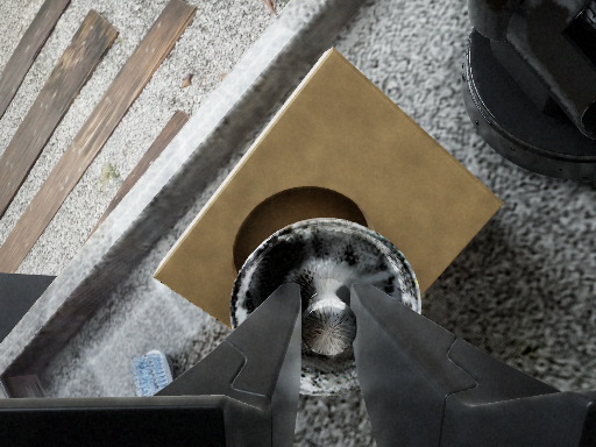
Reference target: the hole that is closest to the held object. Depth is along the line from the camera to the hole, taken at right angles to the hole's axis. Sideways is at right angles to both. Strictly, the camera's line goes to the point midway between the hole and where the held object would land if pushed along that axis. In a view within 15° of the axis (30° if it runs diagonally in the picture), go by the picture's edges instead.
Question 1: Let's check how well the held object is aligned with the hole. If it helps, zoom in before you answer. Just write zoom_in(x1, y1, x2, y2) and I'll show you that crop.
zoom_in(140, 127, 460, 447)
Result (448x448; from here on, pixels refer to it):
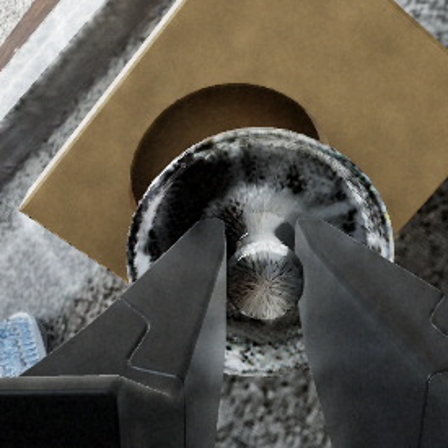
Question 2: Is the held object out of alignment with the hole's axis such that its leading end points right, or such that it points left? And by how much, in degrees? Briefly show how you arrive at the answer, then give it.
Leading end at [257, 241]
10 mm back along its center line: [261, 266]
If it were straight, that would be at [267, 265]
The difference has a component of 5.0 px left
At about 6.12 px/mm, that's 5.0 / 6.12 = 0.8 mm
Its rear end leans asin(0.8 / 10) = 5° that way, so its leading end points right
Answer: 5° right
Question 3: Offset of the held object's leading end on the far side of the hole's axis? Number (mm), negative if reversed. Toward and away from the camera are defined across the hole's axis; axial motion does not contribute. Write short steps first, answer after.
Leading end at [257, 241], hole at [233, 185]
Gap along the axis ≈ 30.0 mm
Pushed straight in, it lands at [235, 186]
Its miss has a component of 1.1 px away from the camera
Scale that way ≈ 4.2 px/mm
Offset = 1.1 / 4.2 = 0.3 mm
Answer: 0.3
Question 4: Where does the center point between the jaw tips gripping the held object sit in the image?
[252, 249]
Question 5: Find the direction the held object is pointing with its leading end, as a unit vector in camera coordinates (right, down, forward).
[-0.02, -0.25, 0.97]
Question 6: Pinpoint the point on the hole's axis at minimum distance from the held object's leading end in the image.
[255, 240]
